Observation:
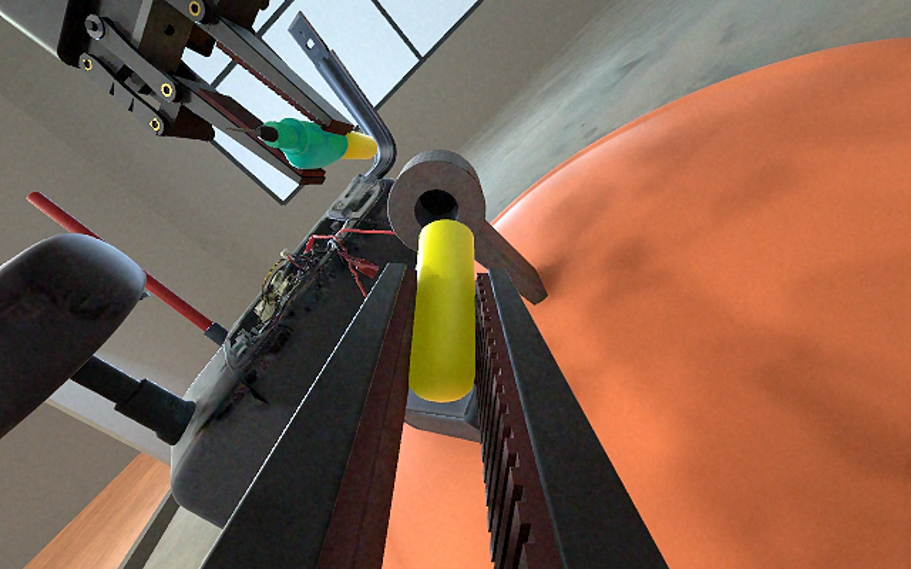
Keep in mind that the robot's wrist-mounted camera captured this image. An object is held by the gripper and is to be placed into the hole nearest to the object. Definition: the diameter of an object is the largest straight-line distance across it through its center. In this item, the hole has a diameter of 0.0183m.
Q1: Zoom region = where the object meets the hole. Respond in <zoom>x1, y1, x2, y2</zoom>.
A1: <zoom>230, 120, 620, 510</zoom>
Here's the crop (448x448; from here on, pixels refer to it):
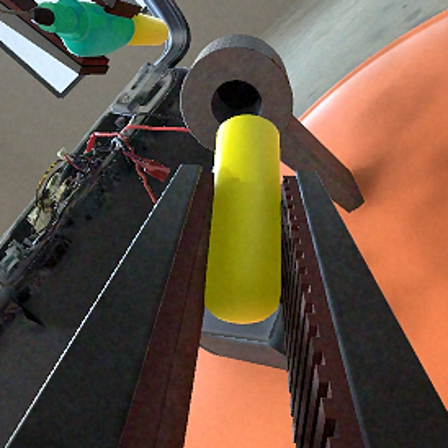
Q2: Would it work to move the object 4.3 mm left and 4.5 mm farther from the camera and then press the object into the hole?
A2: No. Tilt the object's tail end 23.5 deg closer to the camera, pivoting on its leading end. Then make that move, and slide it straight in.
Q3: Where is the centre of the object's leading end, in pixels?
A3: (248, 136)
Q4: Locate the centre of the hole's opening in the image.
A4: (236, 105)
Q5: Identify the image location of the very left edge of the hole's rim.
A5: (210, 103)
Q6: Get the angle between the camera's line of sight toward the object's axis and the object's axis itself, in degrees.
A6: 44.5 deg
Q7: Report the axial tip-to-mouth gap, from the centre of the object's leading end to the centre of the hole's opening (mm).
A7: 41.7 mm
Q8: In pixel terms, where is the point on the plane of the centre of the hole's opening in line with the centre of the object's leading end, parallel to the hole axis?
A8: (250, 94)
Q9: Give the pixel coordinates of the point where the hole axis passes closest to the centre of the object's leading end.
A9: (230, 150)
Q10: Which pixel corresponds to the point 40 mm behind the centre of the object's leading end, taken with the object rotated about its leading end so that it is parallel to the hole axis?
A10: (245, 215)
